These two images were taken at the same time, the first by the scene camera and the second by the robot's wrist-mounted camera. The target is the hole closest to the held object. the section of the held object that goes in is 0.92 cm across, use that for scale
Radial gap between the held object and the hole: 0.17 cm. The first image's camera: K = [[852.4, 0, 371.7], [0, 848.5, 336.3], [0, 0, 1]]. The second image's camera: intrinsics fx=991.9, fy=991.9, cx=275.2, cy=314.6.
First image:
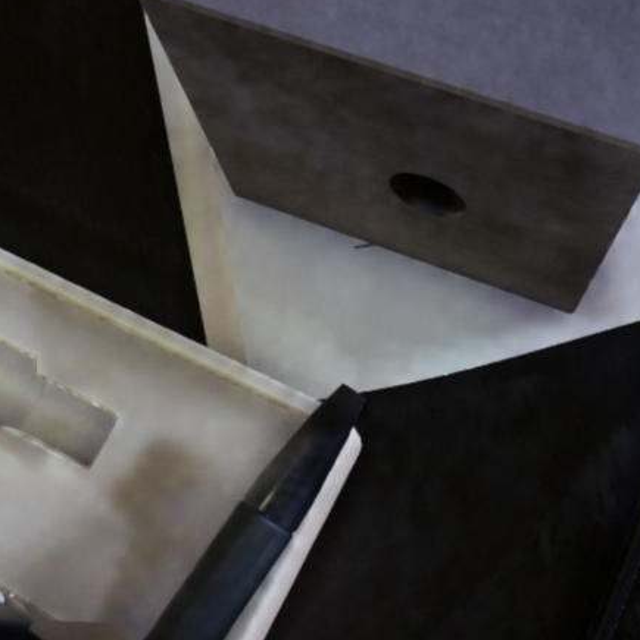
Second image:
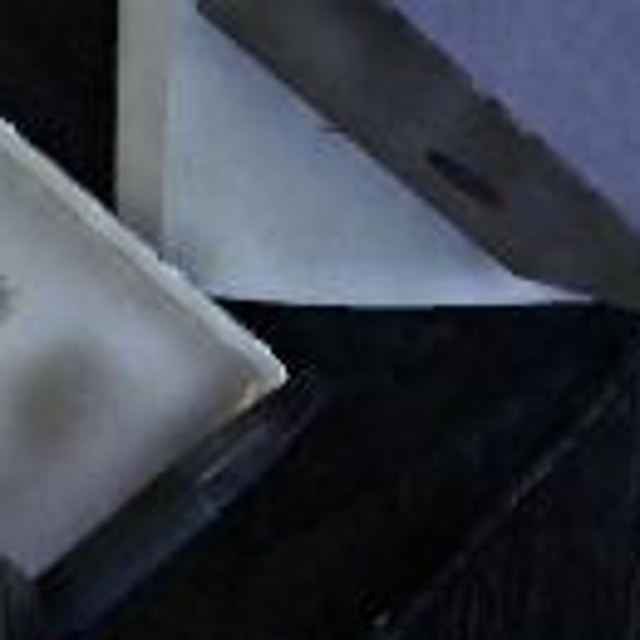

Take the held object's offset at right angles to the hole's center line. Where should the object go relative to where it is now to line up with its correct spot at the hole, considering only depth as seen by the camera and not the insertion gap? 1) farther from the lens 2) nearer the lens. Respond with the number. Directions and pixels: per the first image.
2
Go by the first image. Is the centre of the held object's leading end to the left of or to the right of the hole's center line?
right
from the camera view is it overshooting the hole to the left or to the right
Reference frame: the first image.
to the right
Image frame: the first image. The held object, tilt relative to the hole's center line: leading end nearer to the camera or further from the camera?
nearer
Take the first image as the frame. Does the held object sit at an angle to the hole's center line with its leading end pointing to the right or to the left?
right
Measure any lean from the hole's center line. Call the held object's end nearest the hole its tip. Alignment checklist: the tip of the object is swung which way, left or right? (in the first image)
right
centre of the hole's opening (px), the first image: [427, 196]
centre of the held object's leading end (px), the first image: [353, 390]
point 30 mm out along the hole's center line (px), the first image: [352, 373]
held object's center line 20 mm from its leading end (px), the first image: [274, 506]
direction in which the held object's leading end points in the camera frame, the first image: [0.56, -0.82, 0.13]
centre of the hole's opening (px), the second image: [466, 181]
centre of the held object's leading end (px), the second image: [322, 379]
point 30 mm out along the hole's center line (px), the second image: [329, 365]
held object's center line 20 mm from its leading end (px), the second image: [206, 477]
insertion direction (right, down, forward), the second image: [0.60, -0.80, 0.00]
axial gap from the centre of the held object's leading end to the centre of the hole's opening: 32 mm
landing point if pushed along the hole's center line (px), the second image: [466, 185]
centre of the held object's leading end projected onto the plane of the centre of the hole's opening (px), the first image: [433, 202]
